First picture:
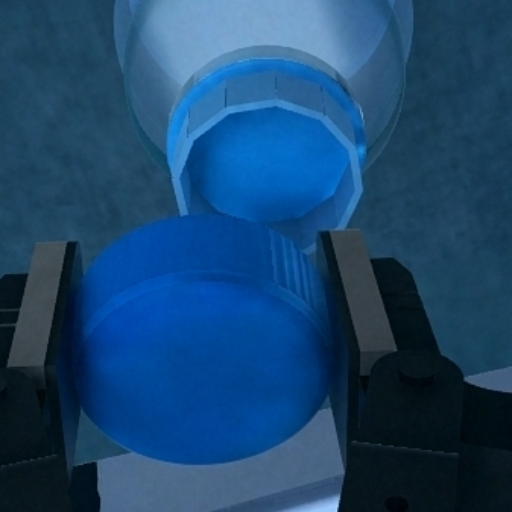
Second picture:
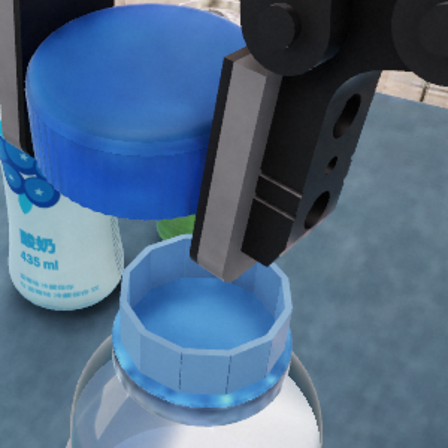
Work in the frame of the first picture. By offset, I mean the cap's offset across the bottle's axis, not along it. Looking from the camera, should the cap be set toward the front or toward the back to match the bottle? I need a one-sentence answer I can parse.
It should be set toward the front.
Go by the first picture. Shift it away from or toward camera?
Toward
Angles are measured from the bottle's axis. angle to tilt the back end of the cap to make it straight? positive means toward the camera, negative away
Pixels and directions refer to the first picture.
+5°
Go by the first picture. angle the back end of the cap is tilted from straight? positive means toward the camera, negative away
-5°
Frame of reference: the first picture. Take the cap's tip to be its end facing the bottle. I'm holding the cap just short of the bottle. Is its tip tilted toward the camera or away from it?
Toward the camera.
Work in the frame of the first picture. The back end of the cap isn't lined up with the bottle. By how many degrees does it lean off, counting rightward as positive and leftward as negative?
+3°
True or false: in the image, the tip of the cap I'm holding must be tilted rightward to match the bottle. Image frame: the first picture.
True
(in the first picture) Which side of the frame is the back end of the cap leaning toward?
Right
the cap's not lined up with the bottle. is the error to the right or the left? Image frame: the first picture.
to the left
